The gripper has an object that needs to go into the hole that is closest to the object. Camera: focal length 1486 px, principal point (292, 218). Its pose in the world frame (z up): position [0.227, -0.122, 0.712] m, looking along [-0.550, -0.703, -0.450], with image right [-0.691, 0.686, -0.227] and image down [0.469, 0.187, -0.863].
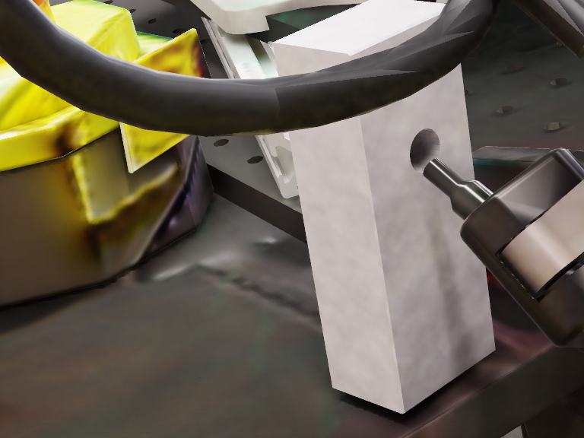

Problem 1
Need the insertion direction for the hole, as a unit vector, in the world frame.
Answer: [0.00, -1.00, 0.00]
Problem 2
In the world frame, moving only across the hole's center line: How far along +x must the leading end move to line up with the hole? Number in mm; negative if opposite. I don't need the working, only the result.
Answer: -3
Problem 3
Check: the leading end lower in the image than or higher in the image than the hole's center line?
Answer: Lower
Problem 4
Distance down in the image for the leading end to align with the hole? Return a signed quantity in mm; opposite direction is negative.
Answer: -4
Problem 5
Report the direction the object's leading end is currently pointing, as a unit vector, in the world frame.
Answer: [-0.12, -0.90, 0.41]
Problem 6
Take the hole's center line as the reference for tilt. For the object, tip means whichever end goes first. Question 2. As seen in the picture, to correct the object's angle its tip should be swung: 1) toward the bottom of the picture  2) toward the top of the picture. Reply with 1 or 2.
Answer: 1
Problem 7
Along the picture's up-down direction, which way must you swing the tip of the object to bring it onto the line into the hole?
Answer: Downward
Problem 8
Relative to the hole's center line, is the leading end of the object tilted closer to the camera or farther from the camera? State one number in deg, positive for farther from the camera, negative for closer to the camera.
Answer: -8
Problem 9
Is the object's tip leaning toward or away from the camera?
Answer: It's leaning toward the camera.
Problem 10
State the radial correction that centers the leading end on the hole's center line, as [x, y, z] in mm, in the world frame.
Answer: [-3.3, 0.0, 2.5]
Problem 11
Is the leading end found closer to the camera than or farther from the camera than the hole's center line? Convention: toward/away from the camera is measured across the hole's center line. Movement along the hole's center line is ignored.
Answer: Closer
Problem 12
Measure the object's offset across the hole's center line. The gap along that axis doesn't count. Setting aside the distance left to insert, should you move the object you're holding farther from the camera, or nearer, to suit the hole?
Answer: Farther
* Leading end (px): (431, 167)
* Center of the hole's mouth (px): (425, 150)
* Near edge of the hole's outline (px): (410, 147)
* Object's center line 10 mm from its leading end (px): (458, 190)
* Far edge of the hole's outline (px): (439, 153)
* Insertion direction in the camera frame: [-0.69, -0.19, 0.70]
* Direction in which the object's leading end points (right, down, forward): [-0.63, -0.58, 0.52]
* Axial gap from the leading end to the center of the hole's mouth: 5 mm
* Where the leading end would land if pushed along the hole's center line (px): (418, 164)
